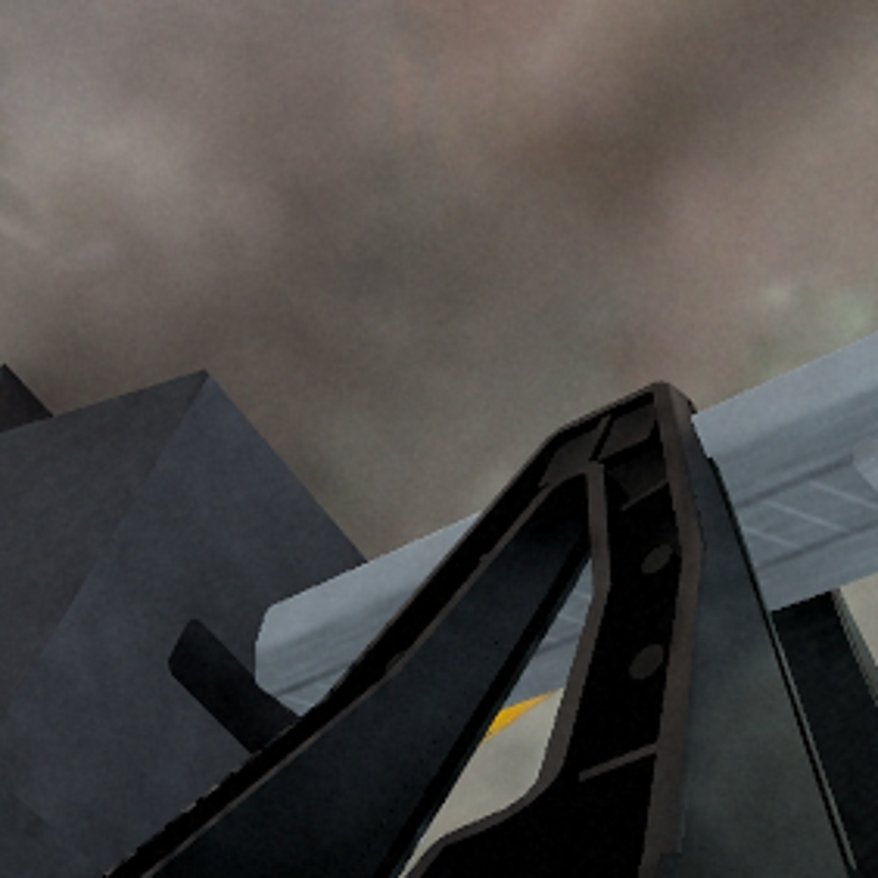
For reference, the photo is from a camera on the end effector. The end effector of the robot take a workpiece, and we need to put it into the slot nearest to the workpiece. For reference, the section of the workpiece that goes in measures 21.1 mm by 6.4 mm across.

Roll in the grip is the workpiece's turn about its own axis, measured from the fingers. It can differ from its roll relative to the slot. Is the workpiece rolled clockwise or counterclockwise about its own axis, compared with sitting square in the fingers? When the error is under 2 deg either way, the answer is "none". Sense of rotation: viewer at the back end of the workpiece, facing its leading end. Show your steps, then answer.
Across its leading end, its midline runs from (250, 656) to (347, 728)
Square in the fingers, that would run from (252, 651) to (345, 732)
So it's rolled about 5° counterclockwise
Answer: counterclockwise
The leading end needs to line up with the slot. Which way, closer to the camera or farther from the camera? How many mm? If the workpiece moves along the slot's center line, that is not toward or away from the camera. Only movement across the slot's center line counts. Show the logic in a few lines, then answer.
Leading end at (299, 693), slot at (241, 703)
Gap along the axis ≈ 9.2 mm
Pushed straight in, it lands at (237, 703)
Its miss has a component of 4.0 px closer to the camera
Scale that way ≈ 6.46 px/mm
Offset = 4.0 / 6.46 = 0.6 mm
Answer: 0.6 mm farther
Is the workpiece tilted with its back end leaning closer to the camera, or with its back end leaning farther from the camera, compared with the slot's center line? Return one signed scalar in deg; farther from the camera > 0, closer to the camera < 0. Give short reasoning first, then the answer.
If it were straight, the workpiece would be seen about 48° from end-on
It's seen about 47° from end-on
Its back end leans 48 - 47 = 1° closer to the camera, so its leading end points farther from the camera
Answer: -1
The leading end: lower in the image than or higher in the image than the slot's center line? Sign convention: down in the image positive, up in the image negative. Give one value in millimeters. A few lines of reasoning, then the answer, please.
Leading end at (299, 693), slot at (241, 703)
Gap along the axis ≈ 9.2 mm
Pushed straight in, it lands at (237, 703)
Its miss has a component of 1.0 px up in the image
Scale that way ≈ 9.16 px/mm
Offset = 1.0 / 9.16 = 0.1 mm
Answer: -0.1
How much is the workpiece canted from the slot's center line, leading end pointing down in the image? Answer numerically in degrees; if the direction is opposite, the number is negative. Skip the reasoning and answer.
9
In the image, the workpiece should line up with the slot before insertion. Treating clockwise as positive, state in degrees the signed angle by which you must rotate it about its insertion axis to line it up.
+5°
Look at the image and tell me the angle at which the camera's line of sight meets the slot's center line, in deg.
46
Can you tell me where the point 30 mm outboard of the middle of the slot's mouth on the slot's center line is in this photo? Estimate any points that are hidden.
(458, 667)
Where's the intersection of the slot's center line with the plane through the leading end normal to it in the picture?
(303, 693)
